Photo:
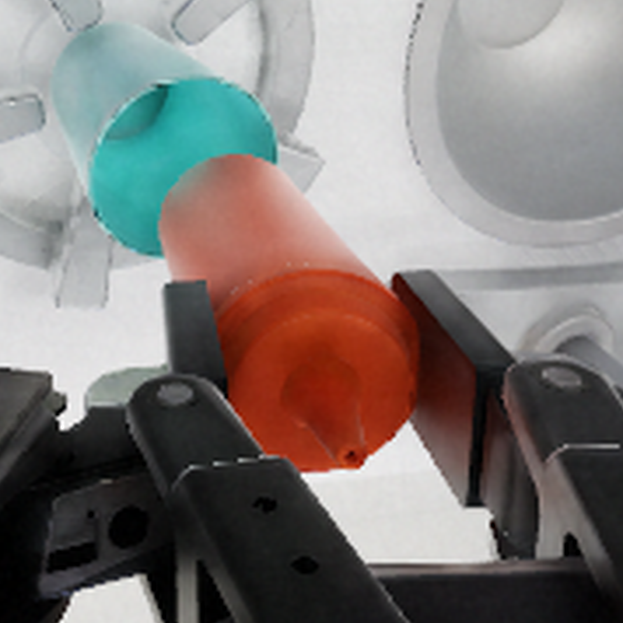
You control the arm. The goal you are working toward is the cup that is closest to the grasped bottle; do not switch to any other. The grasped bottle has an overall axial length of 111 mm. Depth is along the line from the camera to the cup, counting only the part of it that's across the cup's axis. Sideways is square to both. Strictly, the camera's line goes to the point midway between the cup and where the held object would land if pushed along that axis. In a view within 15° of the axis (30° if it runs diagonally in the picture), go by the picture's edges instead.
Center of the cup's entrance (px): (184, 171)
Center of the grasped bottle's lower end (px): (231, 224)
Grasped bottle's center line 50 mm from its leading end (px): (271, 297)
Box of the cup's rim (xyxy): [91, 80, 274, 255]
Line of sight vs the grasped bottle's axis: 18°
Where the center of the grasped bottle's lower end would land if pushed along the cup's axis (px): (220, 211)
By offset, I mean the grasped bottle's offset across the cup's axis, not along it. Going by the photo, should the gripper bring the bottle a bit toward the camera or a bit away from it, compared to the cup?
A bit toward the camera, 15.1 mm.
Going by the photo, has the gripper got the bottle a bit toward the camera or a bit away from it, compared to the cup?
A bit away from the camera, 15.1 mm.
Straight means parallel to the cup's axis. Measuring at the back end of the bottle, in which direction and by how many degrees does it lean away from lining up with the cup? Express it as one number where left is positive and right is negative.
+3°
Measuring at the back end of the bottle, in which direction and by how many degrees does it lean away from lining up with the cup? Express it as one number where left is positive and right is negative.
+3°
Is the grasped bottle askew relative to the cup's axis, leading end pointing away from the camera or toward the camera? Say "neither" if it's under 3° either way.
Away
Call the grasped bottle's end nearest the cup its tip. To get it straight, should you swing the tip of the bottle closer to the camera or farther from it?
closer
